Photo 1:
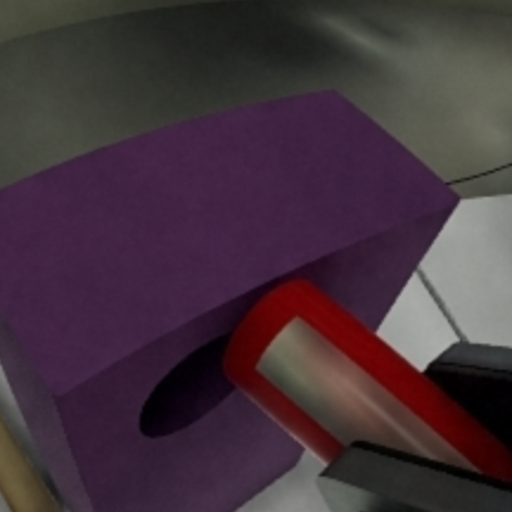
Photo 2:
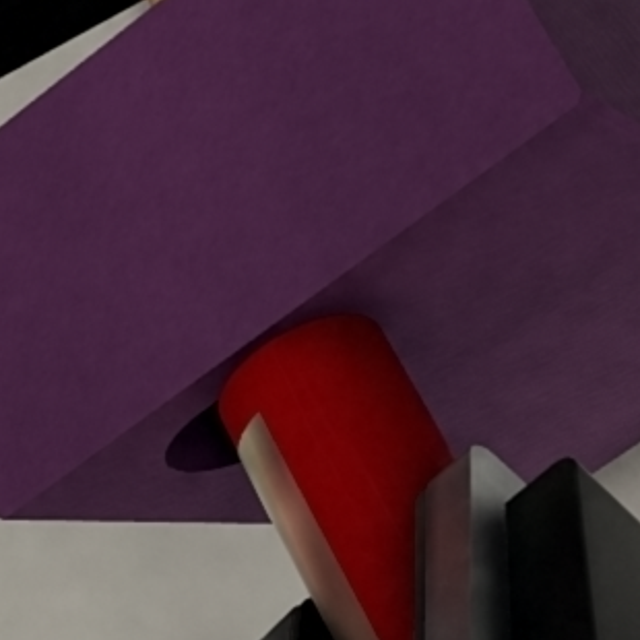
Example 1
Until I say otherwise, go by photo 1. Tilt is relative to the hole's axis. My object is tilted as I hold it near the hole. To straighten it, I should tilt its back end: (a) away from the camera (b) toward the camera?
a
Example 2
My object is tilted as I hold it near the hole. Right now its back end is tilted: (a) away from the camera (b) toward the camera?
b
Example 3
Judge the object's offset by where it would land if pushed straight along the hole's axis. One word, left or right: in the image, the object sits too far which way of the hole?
right
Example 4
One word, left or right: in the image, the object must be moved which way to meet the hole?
left
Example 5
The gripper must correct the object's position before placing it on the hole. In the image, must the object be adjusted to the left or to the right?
To the left
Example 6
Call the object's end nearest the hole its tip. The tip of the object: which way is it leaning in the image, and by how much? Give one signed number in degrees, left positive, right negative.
8°
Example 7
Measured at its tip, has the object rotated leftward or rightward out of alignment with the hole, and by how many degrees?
Leftward, 8°
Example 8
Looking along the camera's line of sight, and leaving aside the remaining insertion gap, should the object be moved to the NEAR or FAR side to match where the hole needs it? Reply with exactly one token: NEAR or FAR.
FAR
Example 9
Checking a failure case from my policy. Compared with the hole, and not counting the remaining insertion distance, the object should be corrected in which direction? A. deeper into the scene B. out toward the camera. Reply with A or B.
A
